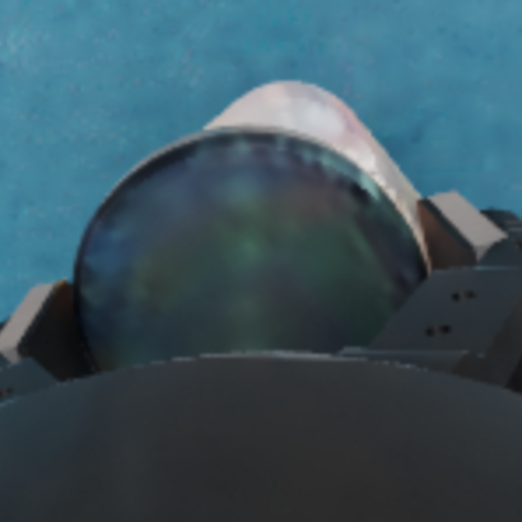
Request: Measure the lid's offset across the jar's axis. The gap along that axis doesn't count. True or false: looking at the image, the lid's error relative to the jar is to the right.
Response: False
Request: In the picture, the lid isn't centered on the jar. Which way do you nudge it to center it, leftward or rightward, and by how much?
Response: Rightward, 6.5 mm
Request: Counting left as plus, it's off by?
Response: 6.5 mm
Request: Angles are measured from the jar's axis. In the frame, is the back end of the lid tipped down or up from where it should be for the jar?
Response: down
